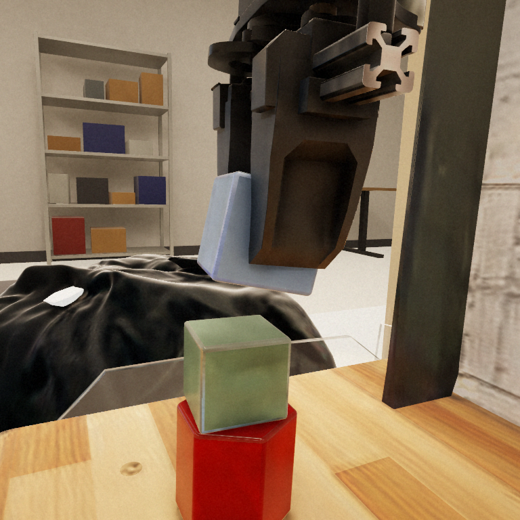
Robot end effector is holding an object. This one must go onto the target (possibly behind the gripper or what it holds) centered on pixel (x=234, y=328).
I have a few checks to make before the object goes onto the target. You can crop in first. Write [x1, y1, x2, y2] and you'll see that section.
[170, 180, 440, 450]
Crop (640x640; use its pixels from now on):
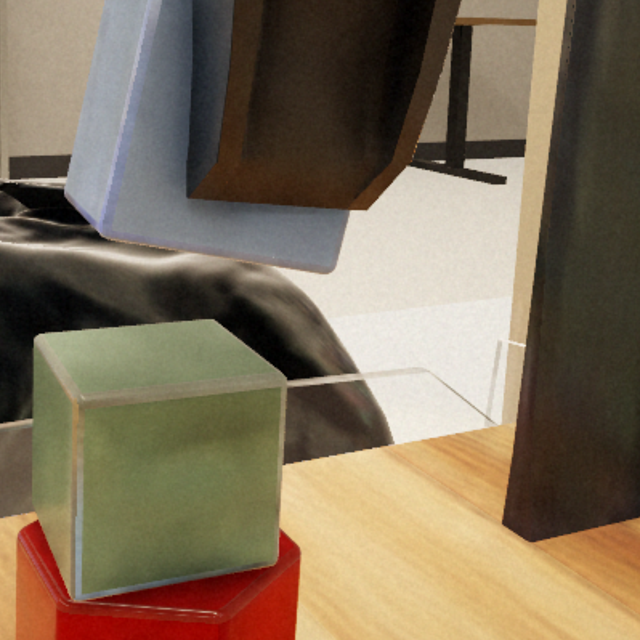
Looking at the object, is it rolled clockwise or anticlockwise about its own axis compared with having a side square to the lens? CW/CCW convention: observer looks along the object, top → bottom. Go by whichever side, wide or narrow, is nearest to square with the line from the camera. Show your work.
Across its bottom, its midline runs from (77, 217) to (293, 253)
Square to the camera, that would run from (77, 212) to (300, 259)
So it's rolled about 17° anticlockwise
=> anticlockwise
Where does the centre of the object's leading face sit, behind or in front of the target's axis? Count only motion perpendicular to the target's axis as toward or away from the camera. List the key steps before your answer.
Bottom at (189, 236), target at (153, 352)
Gap along the axis ≈ 19.7 mm
Pushed straight on, it lands at (186, 383)
Its miss has a component of 31.0 px toward the viewer
Scale that way ≈ 2.45 px/mm
Offset = 31.0 / 2.45 = 12.7 mm
=> in front
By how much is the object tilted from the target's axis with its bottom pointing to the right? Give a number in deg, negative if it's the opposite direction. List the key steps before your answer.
Bottom at (189, 236)
10 mm back along its center line: (205, 159)
If it were straight, that would be at (190, 158)
The difference has a component of 15.1 px to the right
At about 7.9 px/mm, that's 15.1 / 7.9 = 1.9 mm
Its top leans asin(1.9 / 10) = 11° that way, so its bottom points to the left
=> -11
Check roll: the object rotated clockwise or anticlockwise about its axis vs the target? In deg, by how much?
clockwise, 3 deg
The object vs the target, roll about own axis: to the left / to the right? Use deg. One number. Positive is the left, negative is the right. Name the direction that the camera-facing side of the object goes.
+3
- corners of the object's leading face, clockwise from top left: (61, 199), (257, 233), (337, 278), (97, 239)
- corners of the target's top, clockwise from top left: (33, 331), (217, 316), (289, 376), (71, 398)
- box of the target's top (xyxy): [33, 316, 289, 398]
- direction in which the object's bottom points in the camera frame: [-0.21, 0.97, 0.08]
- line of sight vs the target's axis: 72 deg
